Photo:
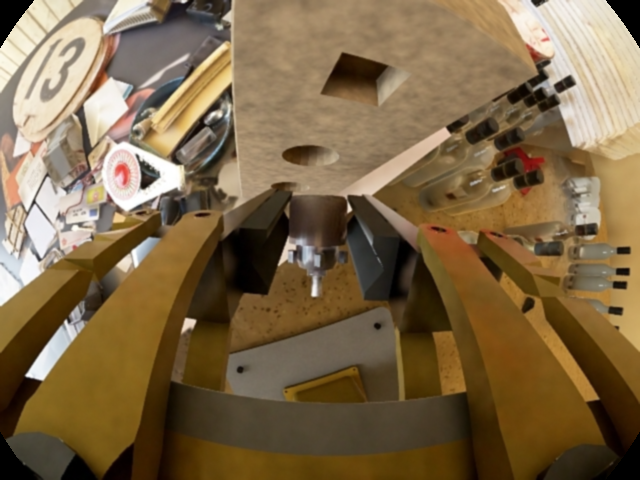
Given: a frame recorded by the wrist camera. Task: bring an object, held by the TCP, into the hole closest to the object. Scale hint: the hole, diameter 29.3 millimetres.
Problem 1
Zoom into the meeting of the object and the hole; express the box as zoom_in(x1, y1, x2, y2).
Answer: zoom_in(180, 80, 430, 330)
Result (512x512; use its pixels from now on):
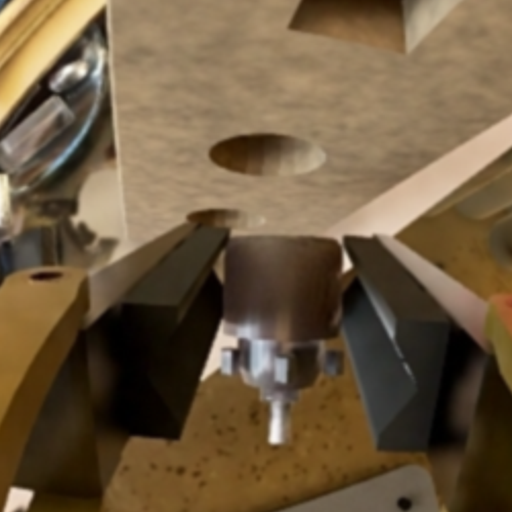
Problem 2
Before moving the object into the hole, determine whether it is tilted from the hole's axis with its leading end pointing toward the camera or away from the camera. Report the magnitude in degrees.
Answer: toward, 9.2 deg
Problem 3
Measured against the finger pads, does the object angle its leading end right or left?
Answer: left
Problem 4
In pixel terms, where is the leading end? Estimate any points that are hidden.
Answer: [284, 238]
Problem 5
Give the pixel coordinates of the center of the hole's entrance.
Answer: [267, 157]
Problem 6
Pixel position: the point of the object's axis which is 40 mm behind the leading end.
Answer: [280, 400]
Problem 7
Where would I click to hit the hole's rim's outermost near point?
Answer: [266, 133]
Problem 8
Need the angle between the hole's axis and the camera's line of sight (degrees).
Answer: 68.3 deg
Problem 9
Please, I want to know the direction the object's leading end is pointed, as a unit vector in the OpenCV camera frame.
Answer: [0.02, -0.99, -0.10]
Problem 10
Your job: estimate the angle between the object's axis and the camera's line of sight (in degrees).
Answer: 86.4 deg
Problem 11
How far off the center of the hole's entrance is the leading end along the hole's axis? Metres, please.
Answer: 0.021 m
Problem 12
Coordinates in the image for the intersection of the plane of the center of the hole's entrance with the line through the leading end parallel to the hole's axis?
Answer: [286, 157]
